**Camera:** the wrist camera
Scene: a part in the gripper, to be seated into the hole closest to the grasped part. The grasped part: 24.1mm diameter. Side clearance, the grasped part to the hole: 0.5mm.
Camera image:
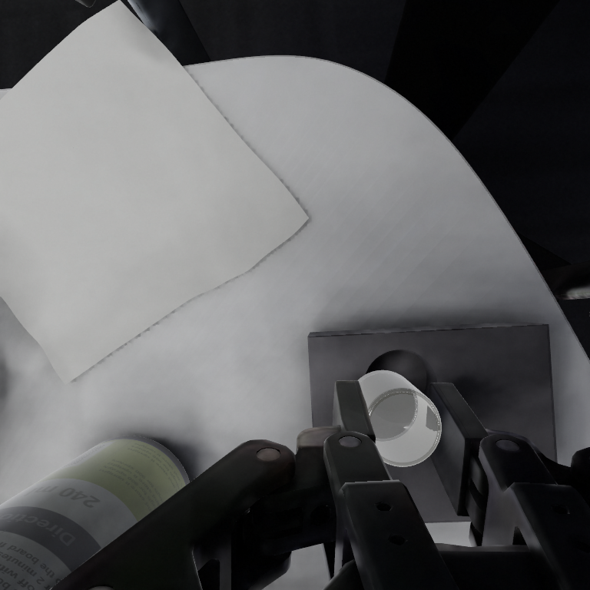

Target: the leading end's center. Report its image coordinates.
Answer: (382, 405)
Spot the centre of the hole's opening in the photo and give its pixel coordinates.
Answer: (400, 386)
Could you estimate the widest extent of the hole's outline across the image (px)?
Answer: 74 px
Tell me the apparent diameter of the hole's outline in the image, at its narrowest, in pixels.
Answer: 73 px
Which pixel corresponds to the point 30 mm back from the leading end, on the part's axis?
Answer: (399, 424)
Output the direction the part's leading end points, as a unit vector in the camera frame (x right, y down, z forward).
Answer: [0.00, 0.02, 1.00]
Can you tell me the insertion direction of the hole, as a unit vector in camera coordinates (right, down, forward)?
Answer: [0.06, 0.02, 1.00]
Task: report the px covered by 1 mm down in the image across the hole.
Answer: 2.9
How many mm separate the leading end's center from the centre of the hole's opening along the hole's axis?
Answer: Hard to tell from nearly end-on: probably 0 to 19 mm. A look from the side would help.
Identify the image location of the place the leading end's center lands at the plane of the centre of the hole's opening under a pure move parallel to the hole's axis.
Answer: (381, 404)
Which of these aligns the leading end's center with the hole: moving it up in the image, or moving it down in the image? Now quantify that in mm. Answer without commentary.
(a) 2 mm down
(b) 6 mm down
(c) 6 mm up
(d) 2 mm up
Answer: c
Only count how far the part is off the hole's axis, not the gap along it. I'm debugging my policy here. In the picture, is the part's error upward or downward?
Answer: Downward
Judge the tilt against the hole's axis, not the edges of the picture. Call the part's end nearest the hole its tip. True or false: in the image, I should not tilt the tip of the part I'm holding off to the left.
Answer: True
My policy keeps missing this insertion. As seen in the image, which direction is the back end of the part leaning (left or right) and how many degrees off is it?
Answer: Right, 4 degrees
